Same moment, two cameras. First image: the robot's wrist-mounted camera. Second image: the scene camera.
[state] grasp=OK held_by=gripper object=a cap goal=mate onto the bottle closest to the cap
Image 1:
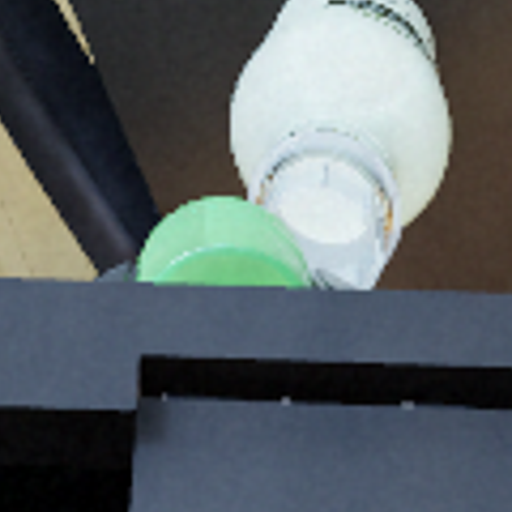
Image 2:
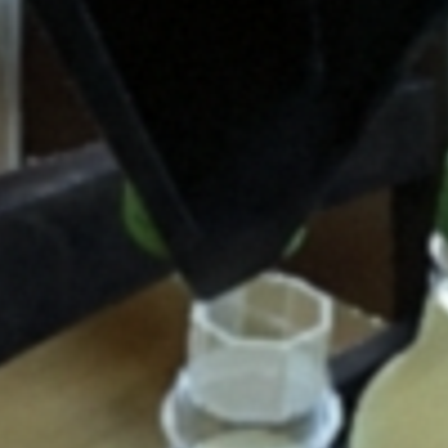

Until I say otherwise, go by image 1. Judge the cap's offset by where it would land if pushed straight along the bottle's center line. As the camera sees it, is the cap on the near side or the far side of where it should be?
the far side

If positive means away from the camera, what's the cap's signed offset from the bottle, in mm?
+5.8 mm

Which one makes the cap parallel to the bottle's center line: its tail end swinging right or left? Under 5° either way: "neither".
Left

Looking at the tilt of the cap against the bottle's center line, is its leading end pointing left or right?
Left
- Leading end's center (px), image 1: (222, 284)
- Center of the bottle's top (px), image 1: (316, 250)
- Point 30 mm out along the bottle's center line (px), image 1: (300, 345)
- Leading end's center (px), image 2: (216, 217)
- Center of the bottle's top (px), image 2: (264, 308)
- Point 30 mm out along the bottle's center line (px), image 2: (283, 117)
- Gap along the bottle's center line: 8.7 mm
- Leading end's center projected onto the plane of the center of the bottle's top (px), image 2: (212, 268)
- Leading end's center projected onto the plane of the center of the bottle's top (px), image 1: (231, 260)

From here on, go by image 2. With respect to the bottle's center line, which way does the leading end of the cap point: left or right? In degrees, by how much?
Left, 4.3°
